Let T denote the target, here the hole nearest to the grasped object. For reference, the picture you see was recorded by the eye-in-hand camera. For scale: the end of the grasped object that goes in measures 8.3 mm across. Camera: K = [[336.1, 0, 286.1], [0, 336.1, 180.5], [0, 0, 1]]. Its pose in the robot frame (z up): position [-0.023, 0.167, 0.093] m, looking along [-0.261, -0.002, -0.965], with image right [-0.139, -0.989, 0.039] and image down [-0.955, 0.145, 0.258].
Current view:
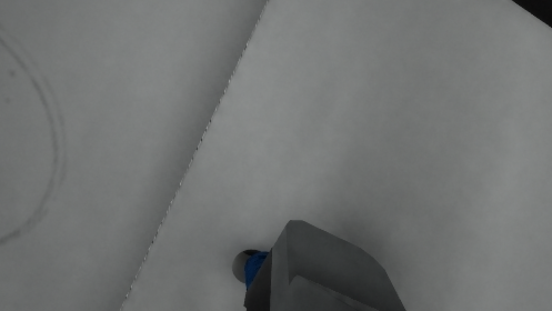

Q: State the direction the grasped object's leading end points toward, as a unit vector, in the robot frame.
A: [0.15, 0.10, -0.98]

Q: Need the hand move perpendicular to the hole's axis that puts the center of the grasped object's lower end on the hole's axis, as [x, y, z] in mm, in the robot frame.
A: [-1.3, 2.9, 0.0]

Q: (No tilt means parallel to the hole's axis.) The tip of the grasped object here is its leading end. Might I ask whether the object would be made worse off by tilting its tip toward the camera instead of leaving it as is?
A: Yes

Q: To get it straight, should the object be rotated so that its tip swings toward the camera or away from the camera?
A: Away from the camera

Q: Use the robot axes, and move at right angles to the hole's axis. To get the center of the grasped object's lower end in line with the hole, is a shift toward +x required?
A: No

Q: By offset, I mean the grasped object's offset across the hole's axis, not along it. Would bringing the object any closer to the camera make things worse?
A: Yes

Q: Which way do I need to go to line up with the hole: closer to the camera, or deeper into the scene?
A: Deeper into the scene.

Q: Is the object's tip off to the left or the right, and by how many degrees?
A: The left, 8°

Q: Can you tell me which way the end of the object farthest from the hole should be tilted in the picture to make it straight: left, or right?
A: Left
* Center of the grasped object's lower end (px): [262, 265]
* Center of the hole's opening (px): [251, 267]
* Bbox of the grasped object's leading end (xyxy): [244, 250, 280, 280]
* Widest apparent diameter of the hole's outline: 39 px
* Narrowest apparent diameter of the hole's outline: 34 px
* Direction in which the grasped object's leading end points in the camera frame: [-0.16, -0.38, 0.91]
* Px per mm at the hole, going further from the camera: 3.8
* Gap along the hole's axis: 2.4 mm
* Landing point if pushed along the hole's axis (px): [262, 260]
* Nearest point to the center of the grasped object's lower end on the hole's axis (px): [251, 272]
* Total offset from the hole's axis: 3.2 mm
